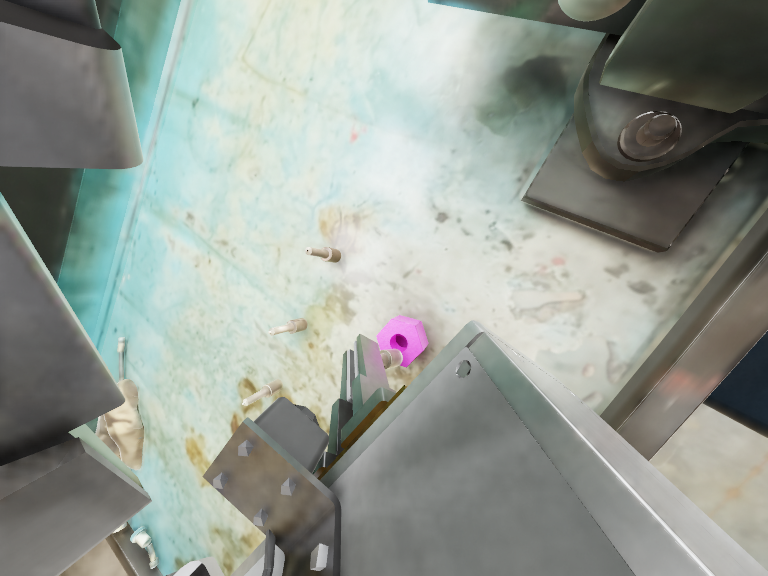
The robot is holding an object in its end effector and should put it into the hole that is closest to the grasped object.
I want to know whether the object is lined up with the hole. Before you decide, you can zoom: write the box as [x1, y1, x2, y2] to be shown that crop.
[340, 300, 440, 400]
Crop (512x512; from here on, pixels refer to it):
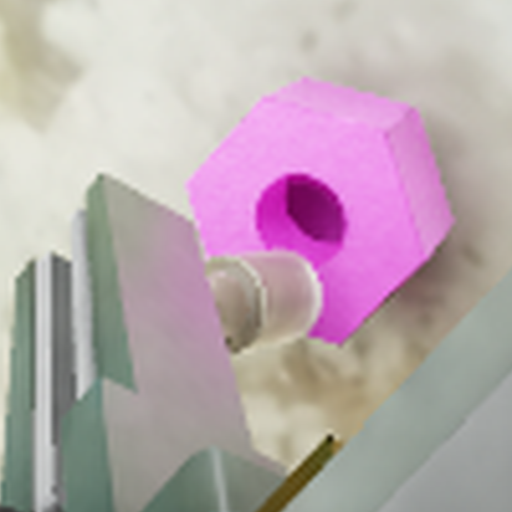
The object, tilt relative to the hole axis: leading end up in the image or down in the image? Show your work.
Leading end at [282, 294]
10 mm back along its center line: [249, 300]
If it were straight, that would be at [262, 314]
The difference has a component of 12.3 px up in the image
At about 6.71 px/mm, that's 12.3 / 6.71 = 1.8 mm
Its back end leans asin(1.8 / 10) = 10° that way, so its leading end points down in the image
So: down
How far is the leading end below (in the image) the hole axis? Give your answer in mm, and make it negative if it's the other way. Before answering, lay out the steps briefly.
Leading end at [282, 294], hole at [300, 221]
Gap along the axis ≈ 5.7 mm
Pushed straight in, it lands at [293, 284]
Its miss has a component of 63.8 px down in the image
Scale that way ≈ 6.25 px/mm
Offset = 63.8 / 6.25 = 10.2 mm
So: 10.2
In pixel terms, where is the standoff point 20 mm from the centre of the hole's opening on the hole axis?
[259, 254]
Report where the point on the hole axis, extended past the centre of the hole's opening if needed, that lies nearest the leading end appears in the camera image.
[289, 230]
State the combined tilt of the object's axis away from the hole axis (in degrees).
16°
